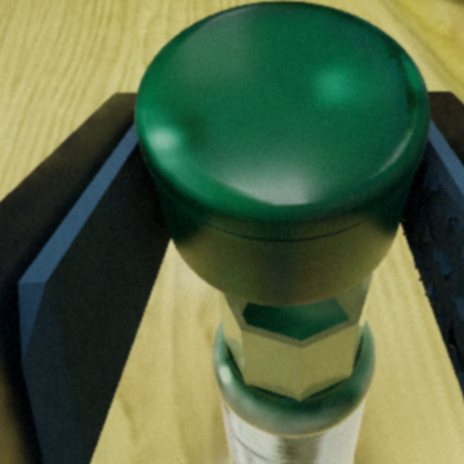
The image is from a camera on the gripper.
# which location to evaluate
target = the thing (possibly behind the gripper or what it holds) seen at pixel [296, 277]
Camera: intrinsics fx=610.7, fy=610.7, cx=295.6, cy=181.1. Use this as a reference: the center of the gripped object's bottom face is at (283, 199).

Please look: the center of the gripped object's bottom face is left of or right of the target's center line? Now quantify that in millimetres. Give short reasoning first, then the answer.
Bottom at (283, 199), target at (296, 277)
Gap along the axis ≈ 27.1 mm
Pushed straight on, it lands at (284, 302)
Its miss has a component of 12.0 px left
Scale that way ≈ 5.47 px/mm
Offset = 12.0 / 5.47 = 2.2 mm
Answer: 2.2 mm left

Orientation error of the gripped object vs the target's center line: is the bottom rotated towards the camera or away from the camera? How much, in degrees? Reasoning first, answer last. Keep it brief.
If it were straight, the gripped object would be seen about 43° from end-on
It's seen about 34° from end-on
Its tail end leans 43 - 34 = 9° towards the camera, so its bottom points away from the camera
Answer: 9 deg away

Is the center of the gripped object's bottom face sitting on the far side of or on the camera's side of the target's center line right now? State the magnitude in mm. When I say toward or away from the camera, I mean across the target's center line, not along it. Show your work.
Bottom at (283, 199), target at (296, 277)
Gap along the axis ≈ 27.1 mm
Pushed straight on, it lands at (284, 302)
Its miss has a component of 24.9 px towards the camera
Scale that way ≈ 4.58 px/mm
Offset = 24.9 / 4.58 = 5.4 mm
Answer: 5.4 mm to the camera's side

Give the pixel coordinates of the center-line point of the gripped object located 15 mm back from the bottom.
(283, 134)

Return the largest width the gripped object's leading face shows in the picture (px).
234

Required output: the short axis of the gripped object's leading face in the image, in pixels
194

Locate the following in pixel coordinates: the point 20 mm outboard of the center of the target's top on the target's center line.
(297, 205)

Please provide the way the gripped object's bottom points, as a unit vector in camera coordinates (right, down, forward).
[-0.01, 0.58, 0.81]

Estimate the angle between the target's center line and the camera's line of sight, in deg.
36
